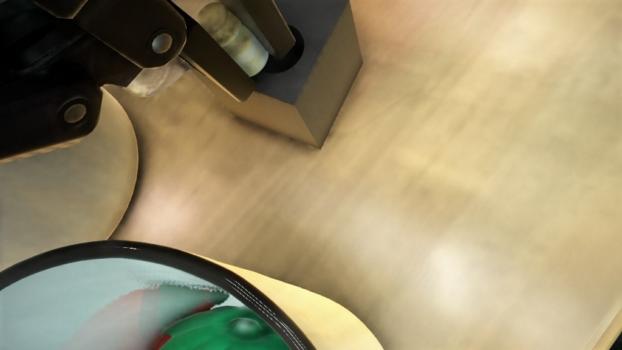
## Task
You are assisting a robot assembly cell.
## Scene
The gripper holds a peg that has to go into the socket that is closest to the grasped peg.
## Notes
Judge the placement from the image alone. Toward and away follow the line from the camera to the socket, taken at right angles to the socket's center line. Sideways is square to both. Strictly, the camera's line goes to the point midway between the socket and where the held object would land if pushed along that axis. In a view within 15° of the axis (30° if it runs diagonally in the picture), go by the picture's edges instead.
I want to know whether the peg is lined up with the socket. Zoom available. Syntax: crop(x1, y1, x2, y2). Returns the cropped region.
crop(180, 0, 370, 190)
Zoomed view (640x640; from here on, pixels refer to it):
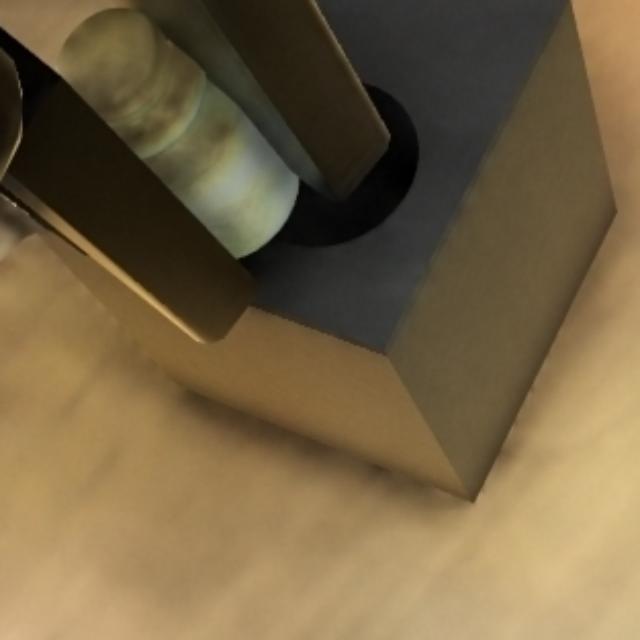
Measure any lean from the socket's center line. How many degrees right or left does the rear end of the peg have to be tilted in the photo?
6° right.
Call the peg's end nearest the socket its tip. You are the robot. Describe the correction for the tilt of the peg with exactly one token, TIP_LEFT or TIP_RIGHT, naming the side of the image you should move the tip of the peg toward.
TIP_LEFT
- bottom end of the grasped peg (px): (230, 193)
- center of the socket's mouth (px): (327, 162)
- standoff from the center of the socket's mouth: 1.6 mm
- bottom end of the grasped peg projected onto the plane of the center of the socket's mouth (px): (237, 203)
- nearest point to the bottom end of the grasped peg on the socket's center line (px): (321, 152)
